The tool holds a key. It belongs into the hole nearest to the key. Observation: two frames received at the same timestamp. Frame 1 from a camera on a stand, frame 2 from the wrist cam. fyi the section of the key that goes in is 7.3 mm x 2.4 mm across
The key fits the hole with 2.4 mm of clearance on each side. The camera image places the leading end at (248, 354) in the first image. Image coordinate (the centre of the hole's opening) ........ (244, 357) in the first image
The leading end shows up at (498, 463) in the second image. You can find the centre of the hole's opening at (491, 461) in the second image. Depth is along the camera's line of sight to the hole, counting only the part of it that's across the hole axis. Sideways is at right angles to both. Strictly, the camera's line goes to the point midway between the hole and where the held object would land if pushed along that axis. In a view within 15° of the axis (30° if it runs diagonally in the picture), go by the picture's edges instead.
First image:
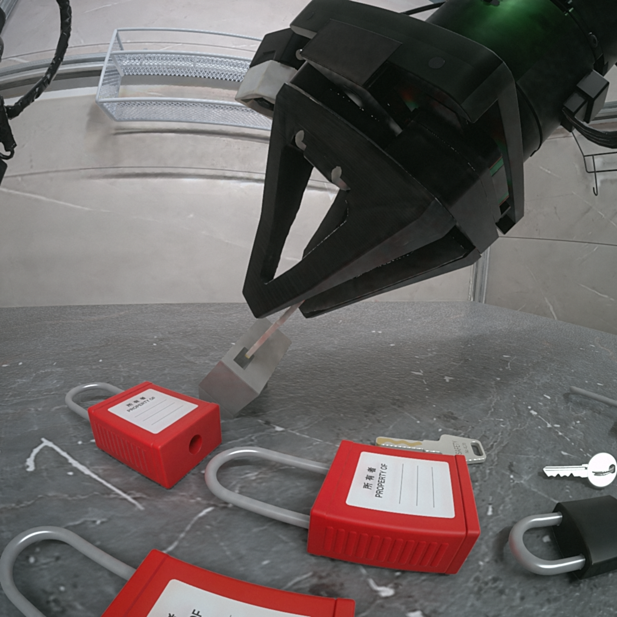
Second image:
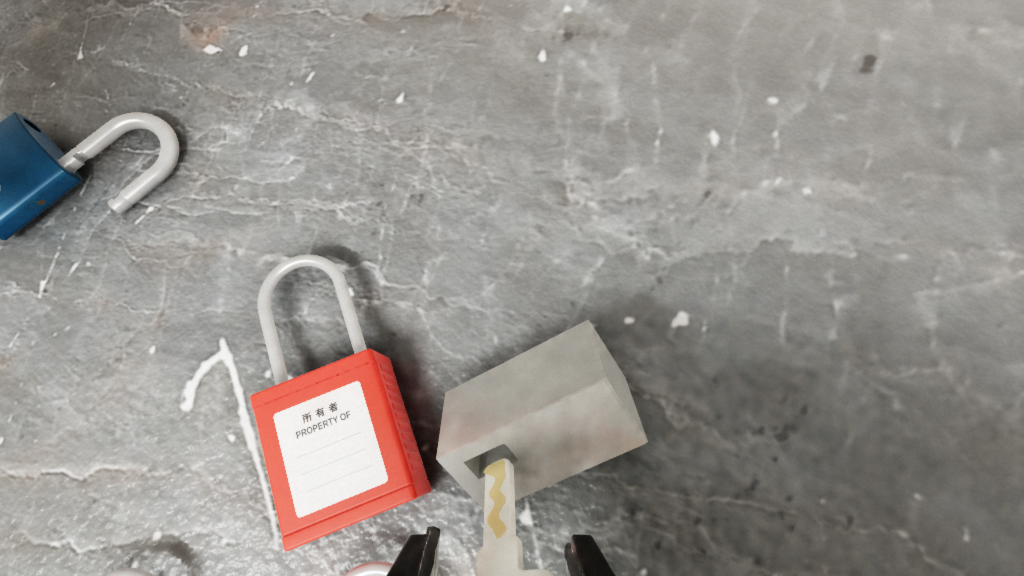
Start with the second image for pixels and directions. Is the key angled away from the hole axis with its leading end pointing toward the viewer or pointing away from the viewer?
away
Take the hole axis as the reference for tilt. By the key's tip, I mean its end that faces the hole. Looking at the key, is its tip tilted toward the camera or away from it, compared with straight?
away
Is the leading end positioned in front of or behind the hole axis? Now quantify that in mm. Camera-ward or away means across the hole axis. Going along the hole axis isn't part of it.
in front, 0.7 mm
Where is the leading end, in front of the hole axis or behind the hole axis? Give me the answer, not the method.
in front
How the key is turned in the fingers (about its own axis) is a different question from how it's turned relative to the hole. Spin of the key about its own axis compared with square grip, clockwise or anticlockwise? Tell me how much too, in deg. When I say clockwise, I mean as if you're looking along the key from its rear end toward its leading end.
anticlockwise, 31°
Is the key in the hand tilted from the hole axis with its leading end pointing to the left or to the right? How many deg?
0°
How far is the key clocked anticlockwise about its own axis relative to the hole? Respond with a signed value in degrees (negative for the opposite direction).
-1
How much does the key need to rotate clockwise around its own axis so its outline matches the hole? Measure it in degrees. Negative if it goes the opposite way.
-1
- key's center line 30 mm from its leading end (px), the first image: (284, 316)
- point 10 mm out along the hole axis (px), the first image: (255, 346)
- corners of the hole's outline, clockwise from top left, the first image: (244, 346), (255, 356), (244, 370), (233, 360)
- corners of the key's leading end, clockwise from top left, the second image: (484, 466), (508, 455), (513, 461), (489, 472)
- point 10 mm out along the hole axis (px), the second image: (490, 494)
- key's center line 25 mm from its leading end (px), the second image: (498, 556)
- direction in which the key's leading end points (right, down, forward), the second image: [-0.02, -0.44, 0.90]
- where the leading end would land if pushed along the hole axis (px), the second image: (498, 459)
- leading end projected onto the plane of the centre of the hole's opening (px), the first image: (246, 356)
